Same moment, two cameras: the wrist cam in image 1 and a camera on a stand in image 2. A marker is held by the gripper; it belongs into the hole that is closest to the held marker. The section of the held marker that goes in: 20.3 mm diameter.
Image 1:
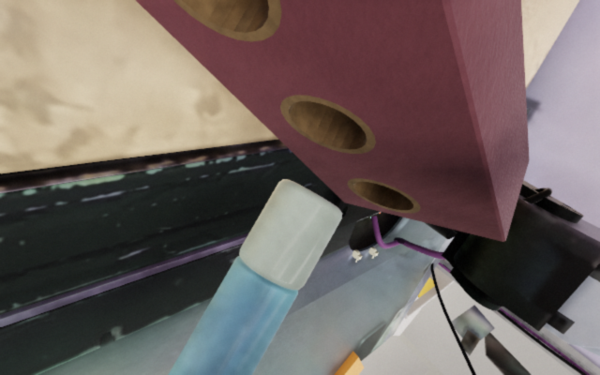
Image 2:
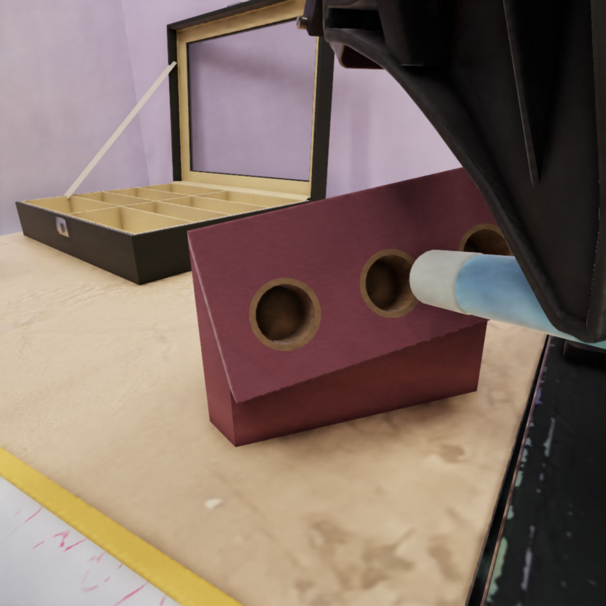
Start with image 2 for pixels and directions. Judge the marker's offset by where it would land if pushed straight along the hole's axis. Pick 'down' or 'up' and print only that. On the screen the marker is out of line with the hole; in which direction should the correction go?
down
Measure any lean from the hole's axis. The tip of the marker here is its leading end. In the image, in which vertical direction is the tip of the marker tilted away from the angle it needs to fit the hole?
Up
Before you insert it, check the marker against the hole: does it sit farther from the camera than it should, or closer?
Farther
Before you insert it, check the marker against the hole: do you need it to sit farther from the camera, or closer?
Closer
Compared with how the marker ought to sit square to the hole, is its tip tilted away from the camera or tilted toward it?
Toward it
